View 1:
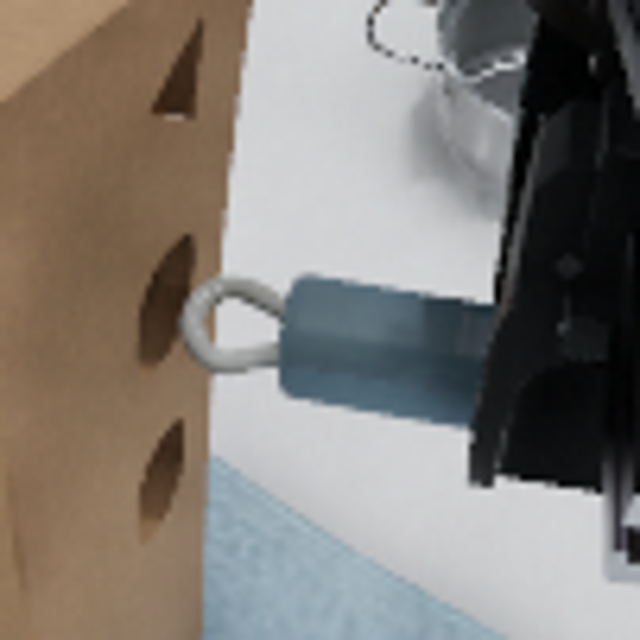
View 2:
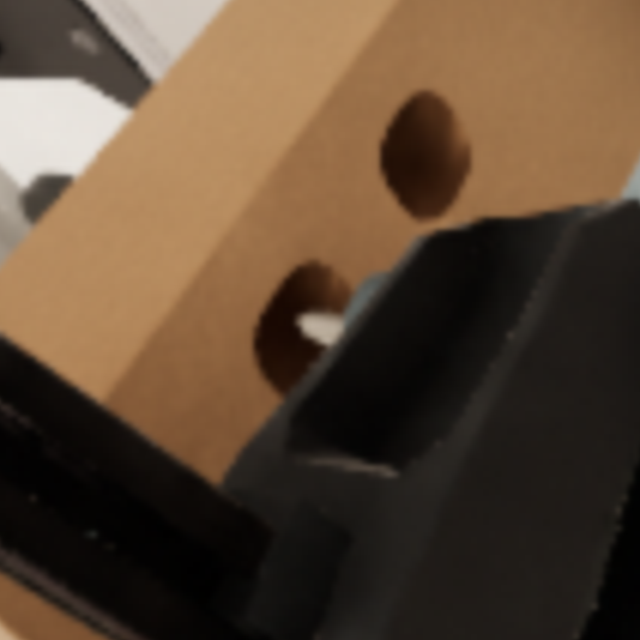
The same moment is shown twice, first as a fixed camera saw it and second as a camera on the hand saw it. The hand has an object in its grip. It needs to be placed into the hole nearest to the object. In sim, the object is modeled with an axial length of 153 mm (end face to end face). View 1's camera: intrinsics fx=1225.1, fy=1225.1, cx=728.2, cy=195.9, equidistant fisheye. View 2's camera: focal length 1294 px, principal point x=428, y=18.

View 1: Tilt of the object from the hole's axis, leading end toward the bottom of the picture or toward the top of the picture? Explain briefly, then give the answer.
Leading end at x=181, y=313
30 mm back along its center line: x=433, y=361
If it were straight, that would be at x=424, y=394
The difference has a component of 35.3 px toward the top of the picture
At about 8.78 px/mm, that's 35.3 / 8.78 = 4.0 mm
Its tail end leans asin(4.0 / 30) = 8° that way, so its leading end points toward the bottom of the picture
So: down
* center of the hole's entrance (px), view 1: x=166, y=306
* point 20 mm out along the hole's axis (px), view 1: x=324, y=361
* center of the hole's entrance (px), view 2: x=311, y=335
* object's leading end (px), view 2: x=323, y=335
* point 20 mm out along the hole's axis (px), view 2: x=430, y=346
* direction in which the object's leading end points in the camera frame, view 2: [-0.61, 0.19, 0.77]
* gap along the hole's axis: 2.1 mm
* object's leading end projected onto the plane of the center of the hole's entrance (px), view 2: x=312, y=334
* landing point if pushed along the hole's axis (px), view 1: x=165, y=307
